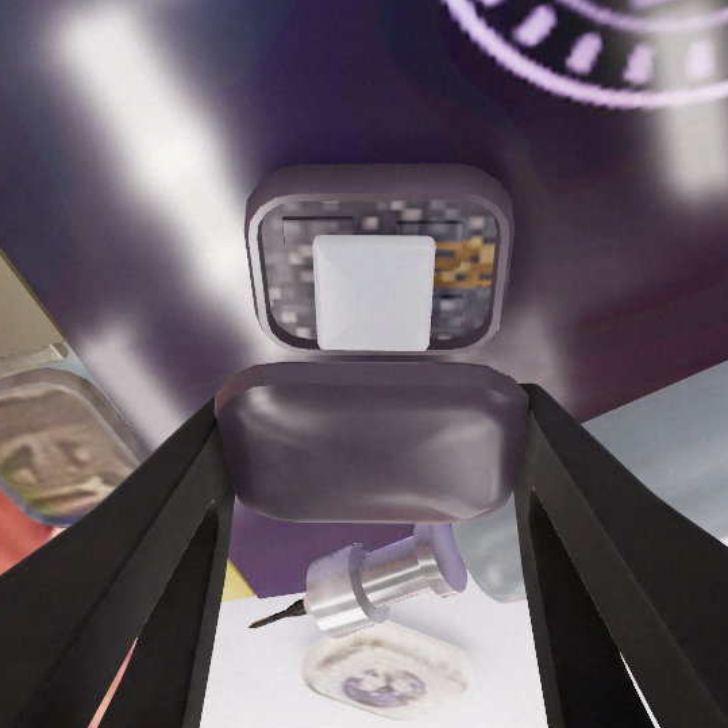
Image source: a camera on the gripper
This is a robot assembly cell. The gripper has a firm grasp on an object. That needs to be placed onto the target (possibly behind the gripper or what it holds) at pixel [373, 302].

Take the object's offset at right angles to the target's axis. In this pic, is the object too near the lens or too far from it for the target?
Too far

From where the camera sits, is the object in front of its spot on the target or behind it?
behind

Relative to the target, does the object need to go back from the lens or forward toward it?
Forward toward the lens, 3.3 mm.

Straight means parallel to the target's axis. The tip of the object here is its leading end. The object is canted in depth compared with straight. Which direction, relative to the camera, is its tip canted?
Toward the camera

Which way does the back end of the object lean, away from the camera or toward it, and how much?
Away from the camera, 5 degrees.
